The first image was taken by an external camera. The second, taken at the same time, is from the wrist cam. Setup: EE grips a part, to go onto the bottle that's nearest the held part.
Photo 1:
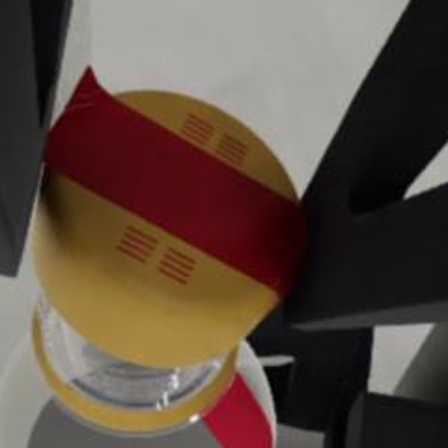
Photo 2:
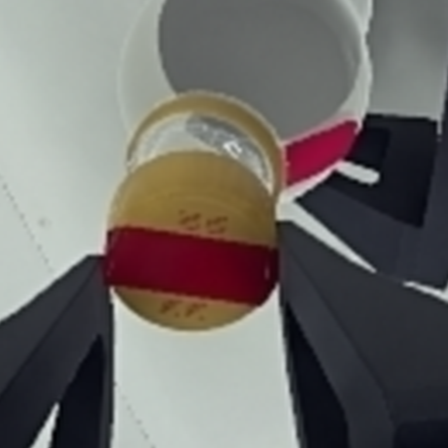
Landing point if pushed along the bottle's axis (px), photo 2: (198, 208)
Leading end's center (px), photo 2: (192, 224)
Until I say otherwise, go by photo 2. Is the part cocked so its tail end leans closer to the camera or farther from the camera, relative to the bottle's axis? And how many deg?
Closer, 4 deg
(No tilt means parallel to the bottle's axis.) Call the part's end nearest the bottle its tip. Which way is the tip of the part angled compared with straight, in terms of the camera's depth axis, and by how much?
Away from the camera, 4°
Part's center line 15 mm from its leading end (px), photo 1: (193, 182)
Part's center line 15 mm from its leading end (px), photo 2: (192, 275)
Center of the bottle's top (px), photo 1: (138, 281)
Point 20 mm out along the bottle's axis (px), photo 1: (140, 174)
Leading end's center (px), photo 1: (156, 257)
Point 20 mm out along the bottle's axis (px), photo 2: (160, 272)
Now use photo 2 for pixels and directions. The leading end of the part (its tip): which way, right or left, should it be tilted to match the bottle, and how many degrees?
Right, 12°
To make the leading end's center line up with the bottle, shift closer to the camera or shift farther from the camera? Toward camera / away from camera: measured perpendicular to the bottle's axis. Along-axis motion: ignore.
Farther
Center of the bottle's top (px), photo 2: (187, 209)
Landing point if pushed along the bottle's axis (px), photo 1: (154, 281)
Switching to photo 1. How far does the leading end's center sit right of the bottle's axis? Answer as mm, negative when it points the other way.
+2.2
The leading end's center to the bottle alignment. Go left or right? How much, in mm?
Left, 2.2 mm
